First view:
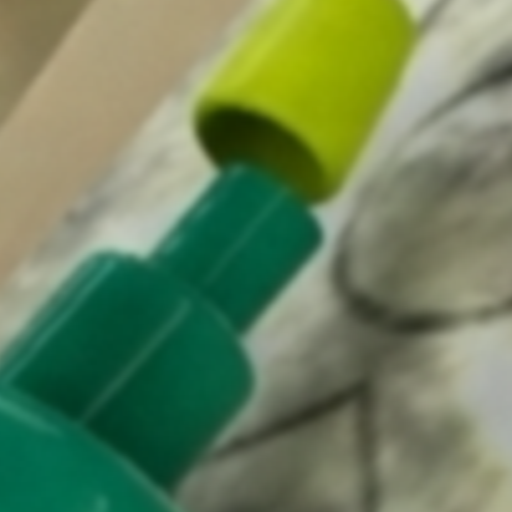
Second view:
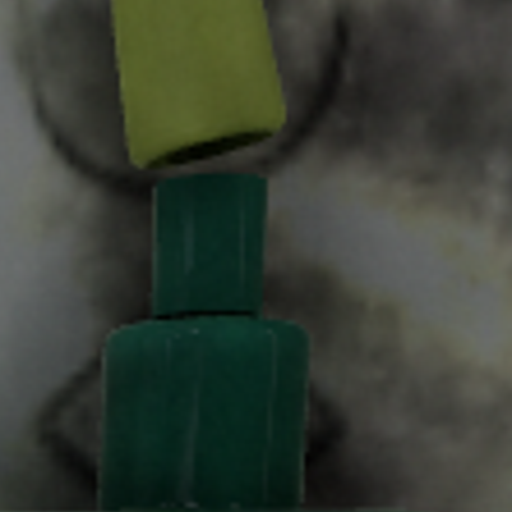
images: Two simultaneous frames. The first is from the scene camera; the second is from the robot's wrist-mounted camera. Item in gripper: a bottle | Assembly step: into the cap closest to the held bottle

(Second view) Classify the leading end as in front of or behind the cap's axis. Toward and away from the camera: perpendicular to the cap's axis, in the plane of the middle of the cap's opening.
behind
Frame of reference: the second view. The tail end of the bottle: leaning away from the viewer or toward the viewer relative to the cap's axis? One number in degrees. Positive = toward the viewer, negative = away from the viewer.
4
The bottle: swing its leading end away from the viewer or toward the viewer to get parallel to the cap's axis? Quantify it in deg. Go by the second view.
toward, 4°
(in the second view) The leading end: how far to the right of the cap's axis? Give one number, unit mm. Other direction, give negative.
0
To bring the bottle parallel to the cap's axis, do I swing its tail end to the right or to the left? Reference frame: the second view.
right
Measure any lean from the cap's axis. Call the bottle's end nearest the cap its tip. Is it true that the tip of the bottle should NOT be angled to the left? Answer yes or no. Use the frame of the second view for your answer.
no
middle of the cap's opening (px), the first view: [261, 155]
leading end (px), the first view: [274, 205]
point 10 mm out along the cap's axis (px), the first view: [192, 262]
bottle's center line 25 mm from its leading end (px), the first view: [45, 470]
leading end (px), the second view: [211, 183]
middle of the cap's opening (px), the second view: [209, 149]
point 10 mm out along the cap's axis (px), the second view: [231, 282]
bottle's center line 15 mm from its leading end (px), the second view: [204, 381]
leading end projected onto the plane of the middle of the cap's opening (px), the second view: [206, 154]
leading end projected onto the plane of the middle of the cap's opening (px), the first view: [289, 183]
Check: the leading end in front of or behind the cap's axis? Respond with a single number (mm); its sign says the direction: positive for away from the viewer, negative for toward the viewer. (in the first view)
1
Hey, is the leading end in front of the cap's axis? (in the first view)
no
